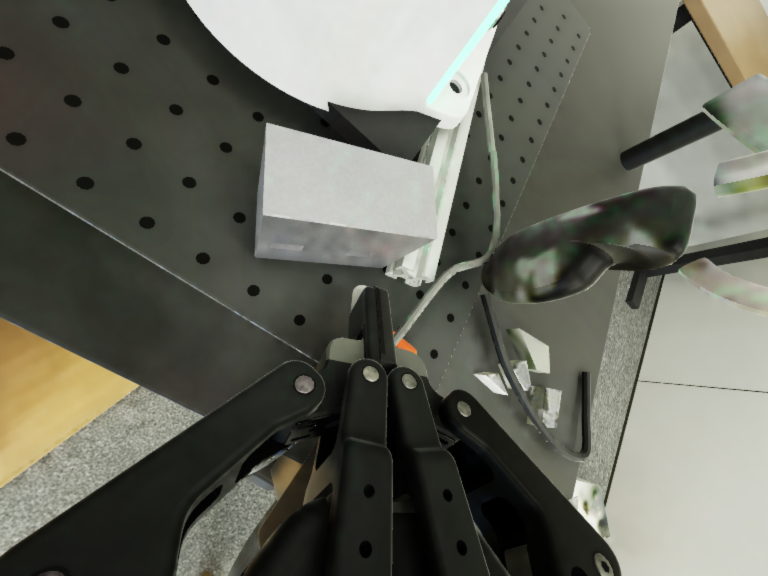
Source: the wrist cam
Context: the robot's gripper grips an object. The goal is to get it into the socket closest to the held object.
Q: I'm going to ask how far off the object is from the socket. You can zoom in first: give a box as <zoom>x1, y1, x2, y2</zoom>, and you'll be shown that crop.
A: <zoom>300, 200, 400, 300</zoom>
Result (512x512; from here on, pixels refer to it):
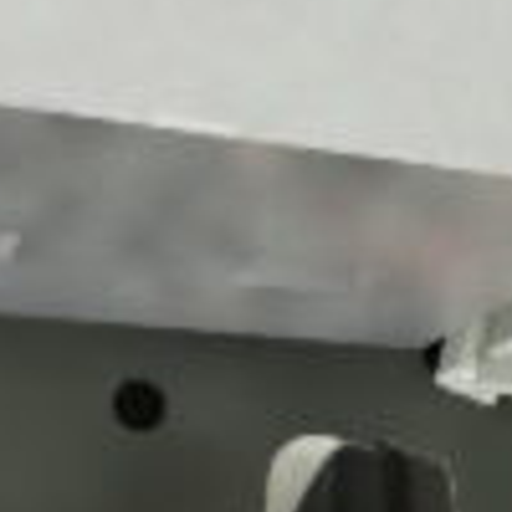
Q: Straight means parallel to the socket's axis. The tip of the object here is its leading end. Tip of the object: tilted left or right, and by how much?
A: Right by 6.3°
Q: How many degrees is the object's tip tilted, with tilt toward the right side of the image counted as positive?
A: 6.3°
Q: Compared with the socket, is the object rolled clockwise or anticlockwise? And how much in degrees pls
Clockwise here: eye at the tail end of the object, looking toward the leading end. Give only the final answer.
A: 22.6° anticlockwise
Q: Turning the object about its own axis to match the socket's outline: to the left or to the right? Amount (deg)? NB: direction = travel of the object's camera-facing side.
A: 22.6° right
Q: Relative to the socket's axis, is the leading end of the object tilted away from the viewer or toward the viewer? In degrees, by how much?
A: 9.0° away
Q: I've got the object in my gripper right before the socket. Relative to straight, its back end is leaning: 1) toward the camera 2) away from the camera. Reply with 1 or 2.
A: 1
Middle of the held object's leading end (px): (321, 442)
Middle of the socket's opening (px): (307, 278)
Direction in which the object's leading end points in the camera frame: [0.07, -0.94, 0.33]
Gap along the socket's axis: 15.6 mm
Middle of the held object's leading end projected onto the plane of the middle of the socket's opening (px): (318, 276)
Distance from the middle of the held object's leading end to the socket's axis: 1.3 mm
